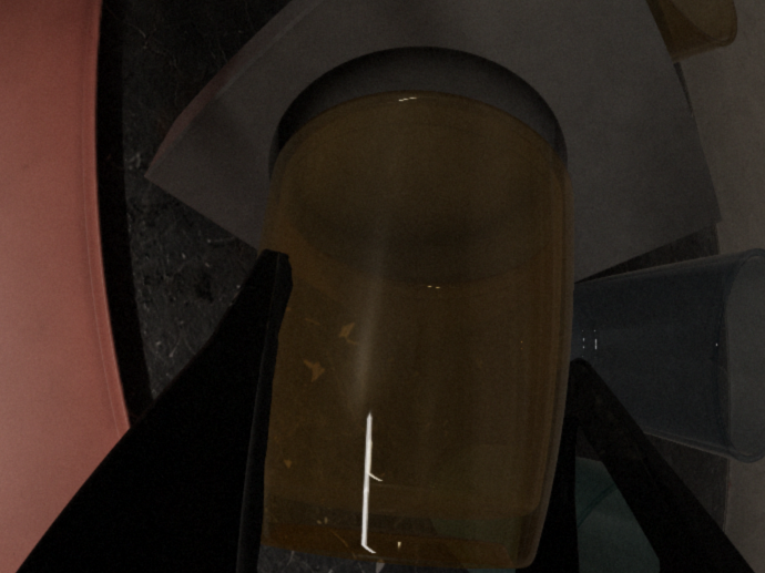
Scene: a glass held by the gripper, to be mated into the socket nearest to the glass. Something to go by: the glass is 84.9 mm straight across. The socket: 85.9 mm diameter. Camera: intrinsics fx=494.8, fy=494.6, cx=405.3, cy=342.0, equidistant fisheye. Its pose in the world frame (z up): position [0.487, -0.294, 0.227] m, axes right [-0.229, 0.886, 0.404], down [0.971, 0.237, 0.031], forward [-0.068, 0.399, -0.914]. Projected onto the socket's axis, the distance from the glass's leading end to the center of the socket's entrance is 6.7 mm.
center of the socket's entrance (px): (418, 183)
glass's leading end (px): (421, 208)
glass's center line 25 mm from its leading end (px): (414, 283)
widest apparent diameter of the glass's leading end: 301 px
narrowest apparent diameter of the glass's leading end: 196 px
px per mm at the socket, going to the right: 3.5
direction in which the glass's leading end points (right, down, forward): [0.08, -0.91, 0.41]
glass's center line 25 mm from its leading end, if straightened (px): (424, 276)
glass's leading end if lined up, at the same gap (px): (419, 198)
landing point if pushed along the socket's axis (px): (420, 193)
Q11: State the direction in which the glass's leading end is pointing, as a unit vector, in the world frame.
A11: [-0.93, 0.02, -0.37]
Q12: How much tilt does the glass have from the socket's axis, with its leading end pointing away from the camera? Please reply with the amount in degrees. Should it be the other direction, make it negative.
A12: -7
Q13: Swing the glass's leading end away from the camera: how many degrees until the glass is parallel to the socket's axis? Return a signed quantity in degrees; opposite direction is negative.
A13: 7
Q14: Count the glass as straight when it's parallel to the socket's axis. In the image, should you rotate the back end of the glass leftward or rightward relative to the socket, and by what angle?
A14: Rightward, 6°
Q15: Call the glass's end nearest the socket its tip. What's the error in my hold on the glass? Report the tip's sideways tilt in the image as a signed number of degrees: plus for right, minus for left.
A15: 6°
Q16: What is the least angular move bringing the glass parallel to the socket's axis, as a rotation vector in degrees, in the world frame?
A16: [-1, -9, 1]
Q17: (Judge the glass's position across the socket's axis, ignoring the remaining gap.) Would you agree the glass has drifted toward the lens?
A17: No
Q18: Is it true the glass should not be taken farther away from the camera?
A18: Yes
